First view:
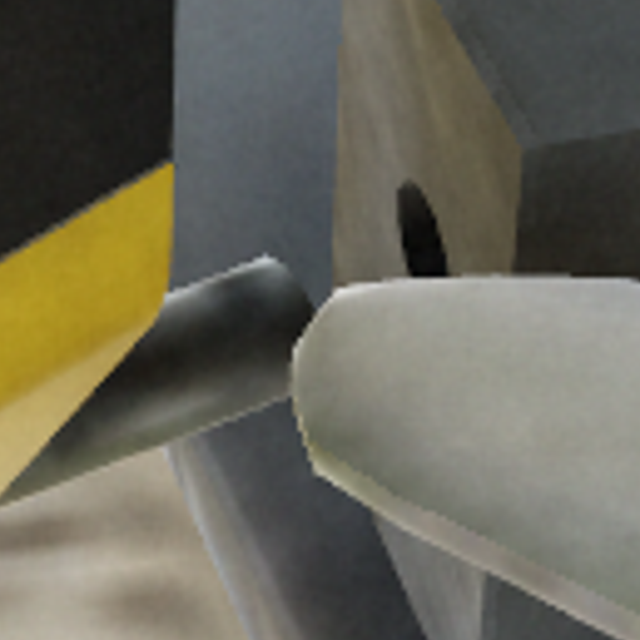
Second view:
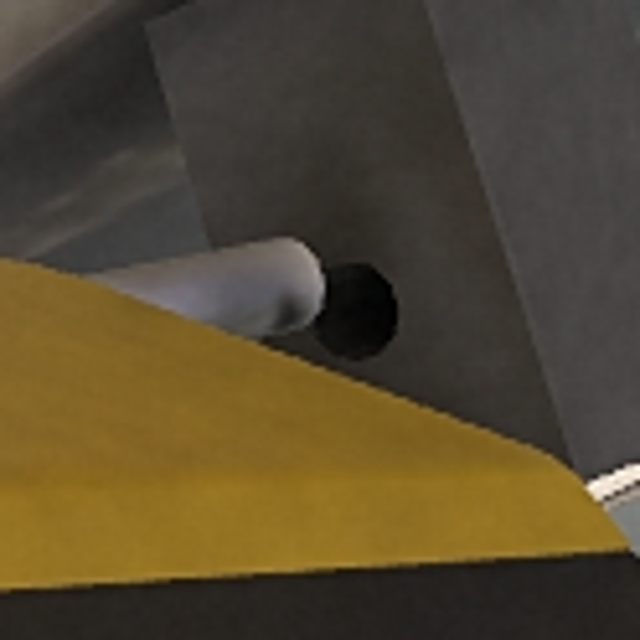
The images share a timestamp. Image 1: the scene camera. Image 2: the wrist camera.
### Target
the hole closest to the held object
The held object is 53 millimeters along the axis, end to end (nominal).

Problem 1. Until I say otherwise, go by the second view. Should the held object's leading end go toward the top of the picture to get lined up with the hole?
no

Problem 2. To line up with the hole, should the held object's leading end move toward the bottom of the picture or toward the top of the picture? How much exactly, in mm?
down, 2.6 mm

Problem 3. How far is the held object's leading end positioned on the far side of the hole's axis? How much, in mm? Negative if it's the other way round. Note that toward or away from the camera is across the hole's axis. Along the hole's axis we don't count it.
0.5

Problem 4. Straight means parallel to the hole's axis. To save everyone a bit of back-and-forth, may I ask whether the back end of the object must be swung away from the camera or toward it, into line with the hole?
Toward

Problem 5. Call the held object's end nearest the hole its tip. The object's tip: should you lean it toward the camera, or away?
away
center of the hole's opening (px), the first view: (423,252)
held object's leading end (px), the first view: (293,320)
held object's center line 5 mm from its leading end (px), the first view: (195,358)
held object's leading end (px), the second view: (288,283)
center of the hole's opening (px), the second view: (352,311)
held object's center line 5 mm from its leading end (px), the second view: (230,295)
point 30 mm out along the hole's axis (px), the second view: (73,376)
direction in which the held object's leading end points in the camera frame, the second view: [0.74, -0.08, 0.67]
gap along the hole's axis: 6.0 mm
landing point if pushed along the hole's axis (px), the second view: (337,273)
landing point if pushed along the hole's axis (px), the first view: (423,298)

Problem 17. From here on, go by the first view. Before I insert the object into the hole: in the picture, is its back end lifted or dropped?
Dropped

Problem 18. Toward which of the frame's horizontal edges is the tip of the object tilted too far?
Toward the top edge
